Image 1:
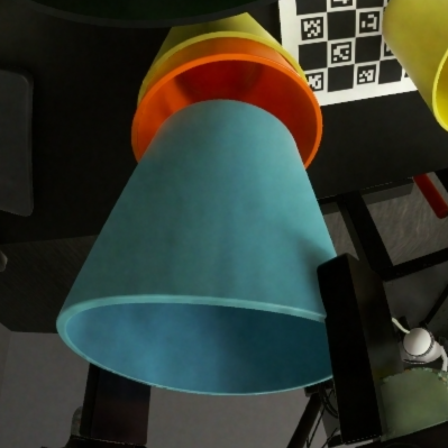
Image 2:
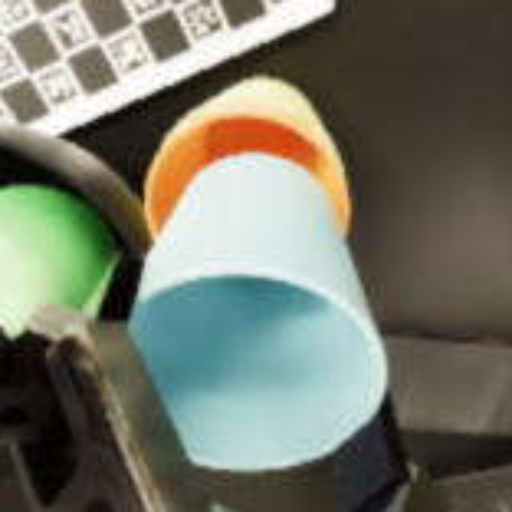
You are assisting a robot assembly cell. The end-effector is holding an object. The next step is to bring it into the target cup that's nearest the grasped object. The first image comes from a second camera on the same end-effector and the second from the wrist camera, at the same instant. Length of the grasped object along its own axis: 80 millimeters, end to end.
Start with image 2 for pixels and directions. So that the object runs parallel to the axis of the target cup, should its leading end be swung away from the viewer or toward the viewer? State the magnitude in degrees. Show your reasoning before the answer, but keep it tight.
If it were straight, the object would be seen about 25° from end-on
It's seen about 33° from end-on
Its back end leans 33 - 25 = 8° away from the viewer, so its leading end points toward the viewer
Answer: 8 degrees away
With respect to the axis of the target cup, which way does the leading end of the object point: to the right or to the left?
Left
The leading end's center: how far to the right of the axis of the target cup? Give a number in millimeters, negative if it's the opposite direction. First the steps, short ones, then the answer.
Leading end at [257, 222], target cup at [247, 213]
Gap along the axis ≈ 5.5 mm
Pushed straight in, it lands at [259, 216]
Its miss has a component of 12.0 px to the right
Scale that way ≈ 2.64 px/mm
Offset = 12.0 / 2.64 = 4.5 mm
Answer: 4.5
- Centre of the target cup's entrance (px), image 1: [228, 143]
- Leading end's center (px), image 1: [224, 159]
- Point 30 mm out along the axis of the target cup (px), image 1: [237, 198]
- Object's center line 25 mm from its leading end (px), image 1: [220, 207]
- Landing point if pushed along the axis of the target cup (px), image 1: [222, 150]
